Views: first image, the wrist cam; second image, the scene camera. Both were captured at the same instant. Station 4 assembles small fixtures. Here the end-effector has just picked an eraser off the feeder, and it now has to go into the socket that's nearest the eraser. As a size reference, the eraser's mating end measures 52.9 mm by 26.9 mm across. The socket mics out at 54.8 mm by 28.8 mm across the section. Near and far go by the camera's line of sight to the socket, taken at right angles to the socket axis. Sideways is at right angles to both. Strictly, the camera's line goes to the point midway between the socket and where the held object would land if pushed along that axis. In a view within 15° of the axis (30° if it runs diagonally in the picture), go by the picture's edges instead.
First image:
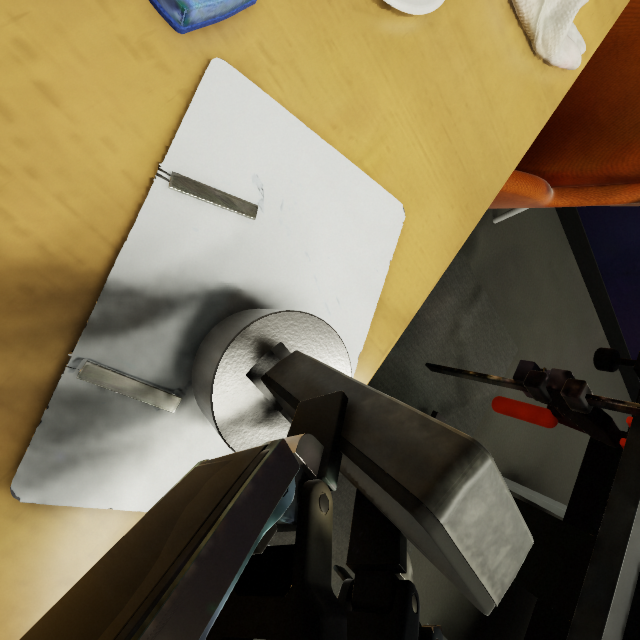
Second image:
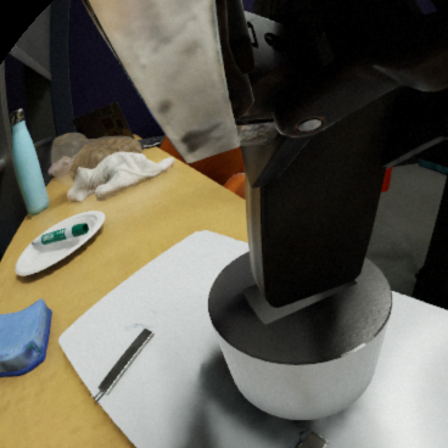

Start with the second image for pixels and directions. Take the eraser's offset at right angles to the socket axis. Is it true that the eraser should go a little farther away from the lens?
No
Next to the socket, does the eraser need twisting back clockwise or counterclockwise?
counterclockwise
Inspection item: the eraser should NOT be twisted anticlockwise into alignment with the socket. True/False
False
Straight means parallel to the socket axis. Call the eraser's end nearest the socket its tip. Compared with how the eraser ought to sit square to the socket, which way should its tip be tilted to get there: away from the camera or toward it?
Toward it
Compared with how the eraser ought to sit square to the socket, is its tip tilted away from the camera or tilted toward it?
Away from the camera
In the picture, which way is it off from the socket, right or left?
right
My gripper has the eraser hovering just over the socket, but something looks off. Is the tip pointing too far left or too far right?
Too far left.
